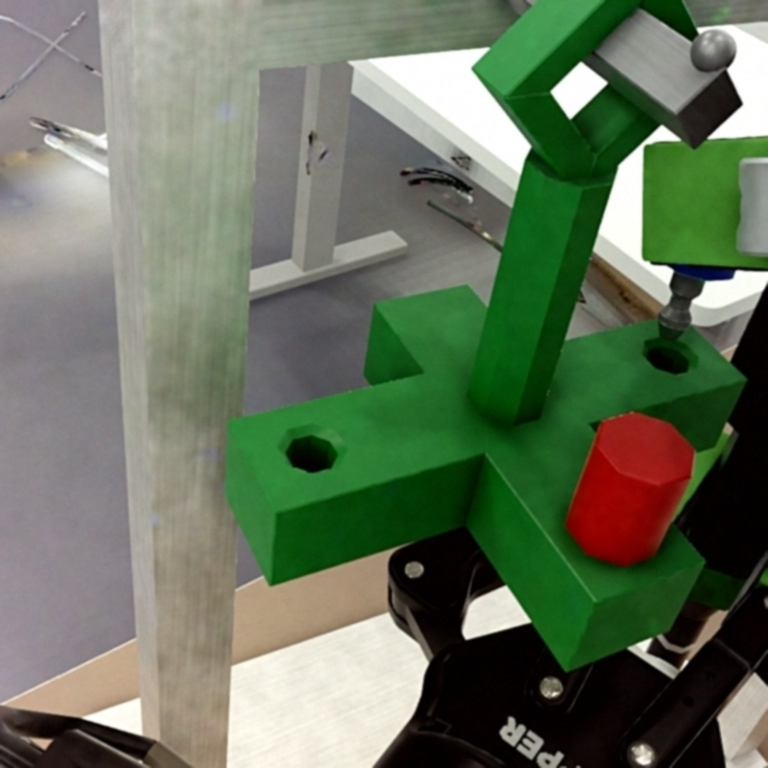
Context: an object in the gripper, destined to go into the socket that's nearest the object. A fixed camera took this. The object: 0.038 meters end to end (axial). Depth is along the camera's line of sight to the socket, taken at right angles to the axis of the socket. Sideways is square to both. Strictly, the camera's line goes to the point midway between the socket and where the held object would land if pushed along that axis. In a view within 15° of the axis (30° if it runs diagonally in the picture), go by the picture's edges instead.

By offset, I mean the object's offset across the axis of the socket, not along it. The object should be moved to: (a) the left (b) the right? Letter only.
b
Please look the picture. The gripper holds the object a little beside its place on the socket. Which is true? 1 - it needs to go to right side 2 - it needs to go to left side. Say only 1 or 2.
1
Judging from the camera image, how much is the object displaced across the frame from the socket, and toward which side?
1.9 mm toward the left
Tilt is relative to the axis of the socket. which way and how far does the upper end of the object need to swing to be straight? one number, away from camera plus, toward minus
-13°
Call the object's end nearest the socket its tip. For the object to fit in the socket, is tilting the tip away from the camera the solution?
Yes
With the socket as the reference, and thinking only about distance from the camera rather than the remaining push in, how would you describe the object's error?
Further from the camera than the target
